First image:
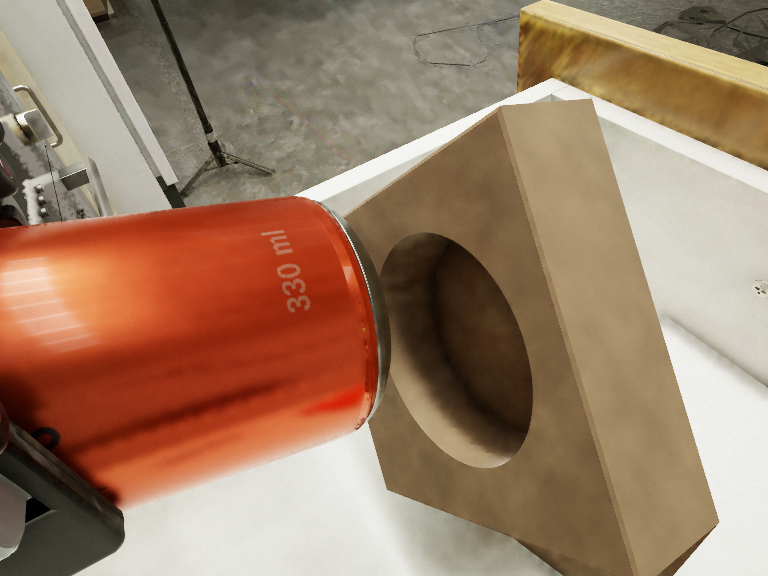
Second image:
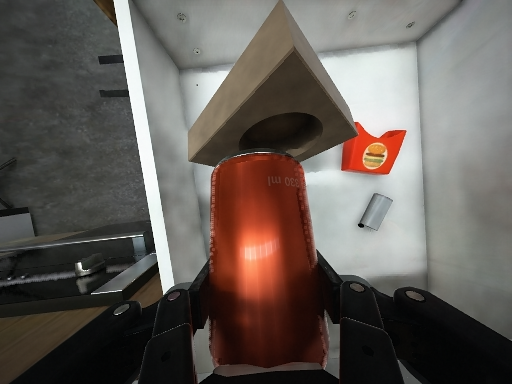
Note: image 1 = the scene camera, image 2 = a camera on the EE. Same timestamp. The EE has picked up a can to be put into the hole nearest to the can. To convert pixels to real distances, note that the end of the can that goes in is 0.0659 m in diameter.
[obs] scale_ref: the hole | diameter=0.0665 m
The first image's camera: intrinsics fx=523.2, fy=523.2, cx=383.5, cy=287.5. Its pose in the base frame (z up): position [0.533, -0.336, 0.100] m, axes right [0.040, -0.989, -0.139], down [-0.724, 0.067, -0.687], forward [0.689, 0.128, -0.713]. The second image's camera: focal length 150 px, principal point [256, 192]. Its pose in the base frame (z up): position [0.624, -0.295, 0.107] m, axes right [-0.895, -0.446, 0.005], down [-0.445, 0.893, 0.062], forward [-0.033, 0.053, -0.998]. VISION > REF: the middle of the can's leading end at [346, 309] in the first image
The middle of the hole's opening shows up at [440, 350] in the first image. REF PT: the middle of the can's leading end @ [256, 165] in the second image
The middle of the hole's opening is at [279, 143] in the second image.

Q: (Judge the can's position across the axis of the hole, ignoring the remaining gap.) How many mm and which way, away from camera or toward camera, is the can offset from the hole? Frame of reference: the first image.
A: 10.7 mm away from the camera.
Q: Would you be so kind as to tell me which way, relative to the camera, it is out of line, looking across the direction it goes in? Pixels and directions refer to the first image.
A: Away from the camera
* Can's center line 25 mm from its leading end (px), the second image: [258, 198]
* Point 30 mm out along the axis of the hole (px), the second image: [286, 178]
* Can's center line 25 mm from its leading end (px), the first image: [258, 329]
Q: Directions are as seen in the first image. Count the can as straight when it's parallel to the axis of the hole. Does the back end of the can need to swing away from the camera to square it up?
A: No
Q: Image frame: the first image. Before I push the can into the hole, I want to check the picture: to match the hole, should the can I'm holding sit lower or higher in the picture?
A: lower
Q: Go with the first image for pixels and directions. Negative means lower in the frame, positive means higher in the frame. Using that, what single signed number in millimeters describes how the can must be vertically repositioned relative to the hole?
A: -18.9 mm
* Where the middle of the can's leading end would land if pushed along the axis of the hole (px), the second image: [253, 144]
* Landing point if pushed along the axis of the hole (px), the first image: [401, 293]
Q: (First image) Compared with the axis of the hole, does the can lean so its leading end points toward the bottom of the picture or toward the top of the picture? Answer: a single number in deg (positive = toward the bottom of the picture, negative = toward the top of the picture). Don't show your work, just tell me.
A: +3
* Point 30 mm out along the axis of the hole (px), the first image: [345, 385]
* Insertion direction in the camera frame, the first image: [0.84, -0.23, 0.49]
